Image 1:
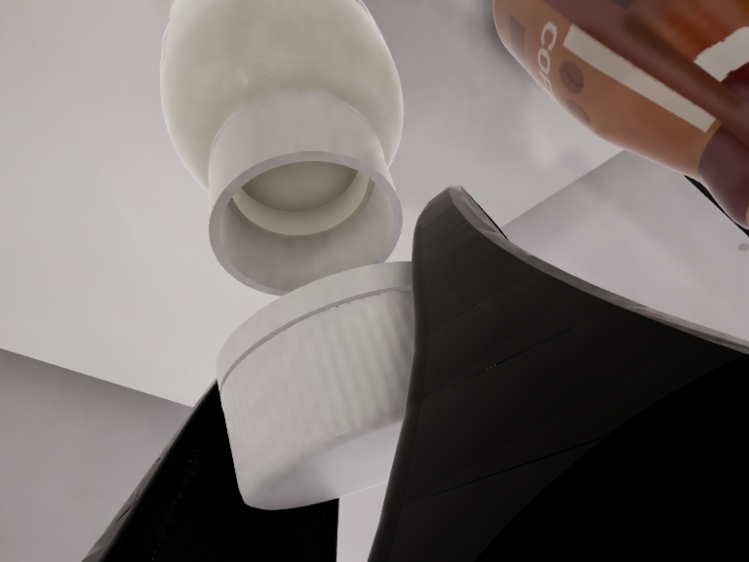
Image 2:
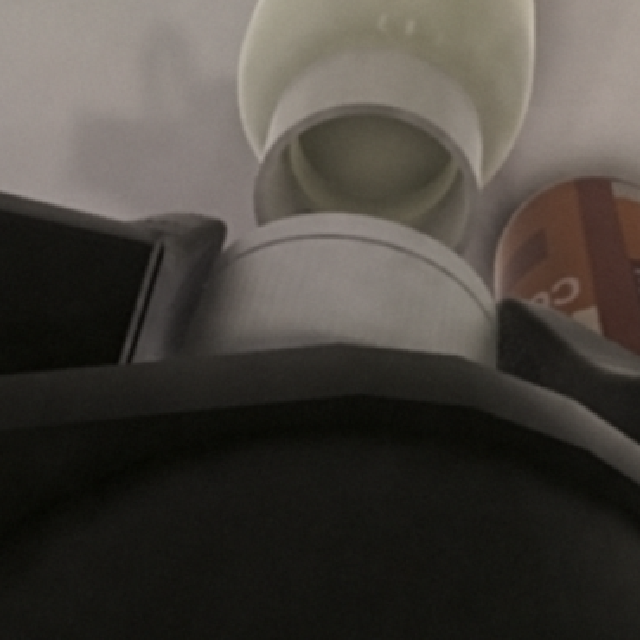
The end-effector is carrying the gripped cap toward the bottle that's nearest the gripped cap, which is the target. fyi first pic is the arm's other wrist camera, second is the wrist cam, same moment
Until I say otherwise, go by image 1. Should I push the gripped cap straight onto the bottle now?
Not yet. Swing the gripped cap's tail end 7° left and 9° closer to the camera, pivoting on its leading end. Shift the gripped cap 3 mm left and 3 mm closer to the camera. Then slide it straight on.
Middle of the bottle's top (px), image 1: [309, 234]
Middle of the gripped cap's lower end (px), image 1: [351, 342]
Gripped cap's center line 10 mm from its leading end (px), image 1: [372, 405]
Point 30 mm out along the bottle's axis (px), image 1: [335, 386]
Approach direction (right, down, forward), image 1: [-0.20, -0.73, 0.65]
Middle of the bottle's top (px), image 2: [367, 204]
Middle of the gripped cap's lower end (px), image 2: [349, 324]
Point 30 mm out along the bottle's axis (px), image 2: [346, 338]
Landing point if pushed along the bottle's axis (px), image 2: [363, 229]
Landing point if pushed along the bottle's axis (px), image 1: [330, 243]
